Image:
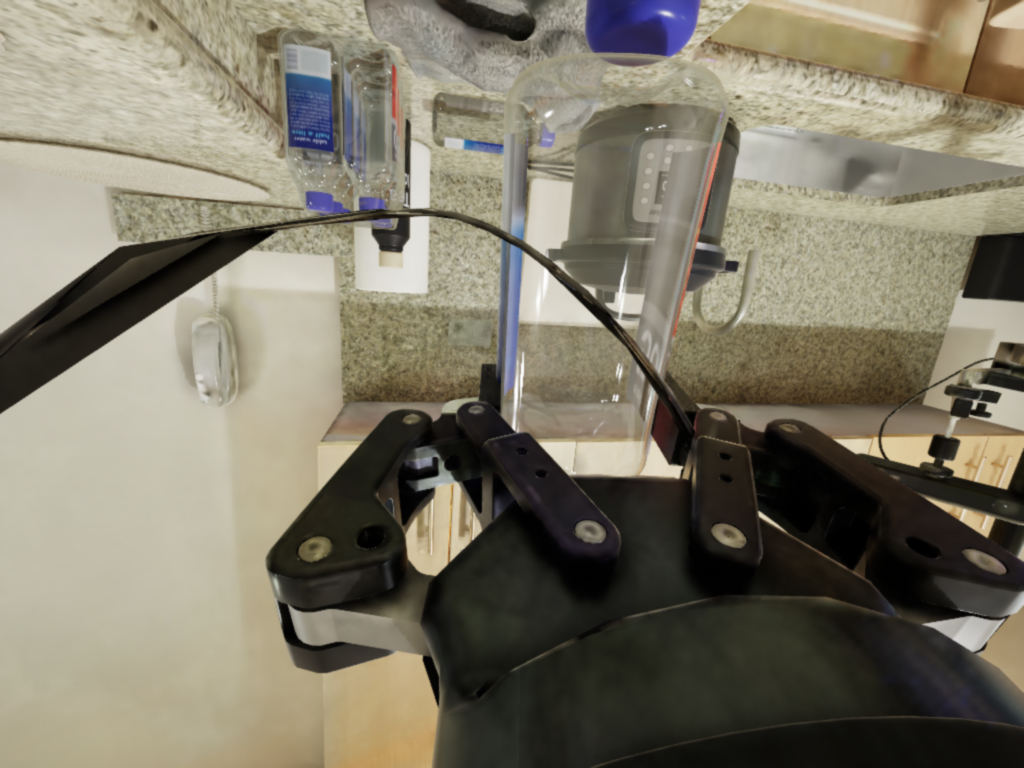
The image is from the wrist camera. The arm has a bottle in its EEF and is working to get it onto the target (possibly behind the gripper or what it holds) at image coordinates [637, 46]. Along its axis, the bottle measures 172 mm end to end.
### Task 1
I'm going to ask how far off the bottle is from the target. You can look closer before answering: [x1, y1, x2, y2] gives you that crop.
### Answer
[350, 0, 890, 540]
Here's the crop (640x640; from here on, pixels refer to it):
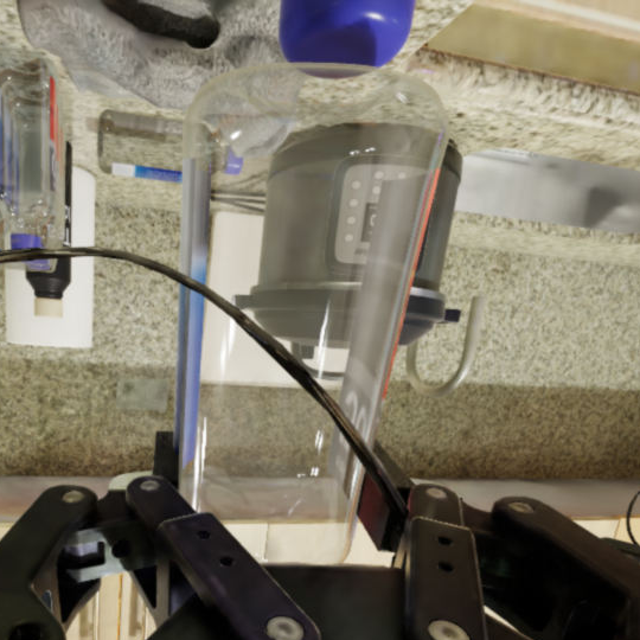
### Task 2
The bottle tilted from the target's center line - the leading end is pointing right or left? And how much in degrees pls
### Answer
right, 1.5°
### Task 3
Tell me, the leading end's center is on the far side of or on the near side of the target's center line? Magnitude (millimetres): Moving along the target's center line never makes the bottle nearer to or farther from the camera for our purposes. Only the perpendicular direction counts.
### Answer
far side, 0.6 mm
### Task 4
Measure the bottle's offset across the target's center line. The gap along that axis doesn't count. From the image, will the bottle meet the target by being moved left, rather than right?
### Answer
No
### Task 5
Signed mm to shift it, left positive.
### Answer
-5.7 mm
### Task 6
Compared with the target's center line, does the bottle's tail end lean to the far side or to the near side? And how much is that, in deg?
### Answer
far side, 12.6°
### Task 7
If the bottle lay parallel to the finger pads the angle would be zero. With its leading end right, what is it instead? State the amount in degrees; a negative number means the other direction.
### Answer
0.3
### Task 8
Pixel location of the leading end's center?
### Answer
[312, 86]
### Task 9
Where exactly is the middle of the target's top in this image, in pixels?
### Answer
[340, 54]
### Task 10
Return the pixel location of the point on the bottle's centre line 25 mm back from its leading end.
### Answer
[298, 200]
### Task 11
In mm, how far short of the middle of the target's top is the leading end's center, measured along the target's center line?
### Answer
6.4 mm
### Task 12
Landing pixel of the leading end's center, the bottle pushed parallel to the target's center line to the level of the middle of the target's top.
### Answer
[316, 56]
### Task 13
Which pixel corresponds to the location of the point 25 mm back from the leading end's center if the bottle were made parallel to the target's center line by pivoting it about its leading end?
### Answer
[300, 197]
